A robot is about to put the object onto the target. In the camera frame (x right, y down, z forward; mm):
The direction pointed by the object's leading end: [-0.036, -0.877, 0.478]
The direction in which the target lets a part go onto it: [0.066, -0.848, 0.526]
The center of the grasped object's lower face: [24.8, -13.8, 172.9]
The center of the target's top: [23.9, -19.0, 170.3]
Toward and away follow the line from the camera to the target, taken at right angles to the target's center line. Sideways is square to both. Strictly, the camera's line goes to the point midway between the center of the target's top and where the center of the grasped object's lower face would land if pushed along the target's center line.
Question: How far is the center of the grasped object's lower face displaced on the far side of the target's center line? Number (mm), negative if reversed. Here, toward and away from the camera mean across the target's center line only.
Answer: 5.0
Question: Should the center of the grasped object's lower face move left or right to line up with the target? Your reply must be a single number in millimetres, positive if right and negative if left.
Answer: -0.5
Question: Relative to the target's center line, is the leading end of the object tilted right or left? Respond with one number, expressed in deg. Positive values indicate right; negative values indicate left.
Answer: -5
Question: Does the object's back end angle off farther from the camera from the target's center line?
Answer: Yes
